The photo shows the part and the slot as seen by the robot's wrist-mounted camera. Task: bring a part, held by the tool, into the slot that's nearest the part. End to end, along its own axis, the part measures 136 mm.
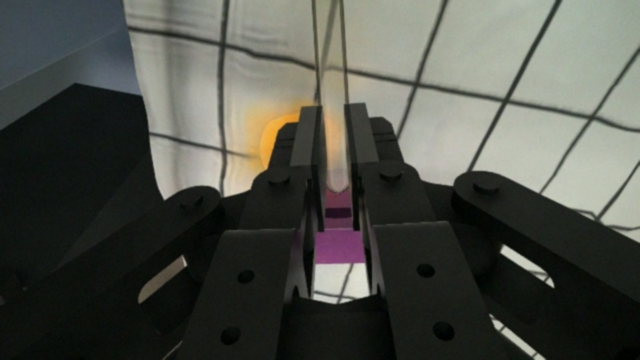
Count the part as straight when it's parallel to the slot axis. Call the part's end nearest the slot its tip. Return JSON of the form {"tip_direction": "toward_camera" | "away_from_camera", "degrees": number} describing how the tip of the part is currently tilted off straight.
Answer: {"tip_direction": "toward_camera", "degrees": 13}
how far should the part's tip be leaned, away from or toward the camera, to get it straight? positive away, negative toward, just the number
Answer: +13°
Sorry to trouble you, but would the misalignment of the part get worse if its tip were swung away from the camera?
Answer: No
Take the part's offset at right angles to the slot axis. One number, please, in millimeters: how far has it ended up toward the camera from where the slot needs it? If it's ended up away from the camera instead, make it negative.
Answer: +5 mm
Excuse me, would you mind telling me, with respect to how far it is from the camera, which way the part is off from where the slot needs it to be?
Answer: Too near the camera
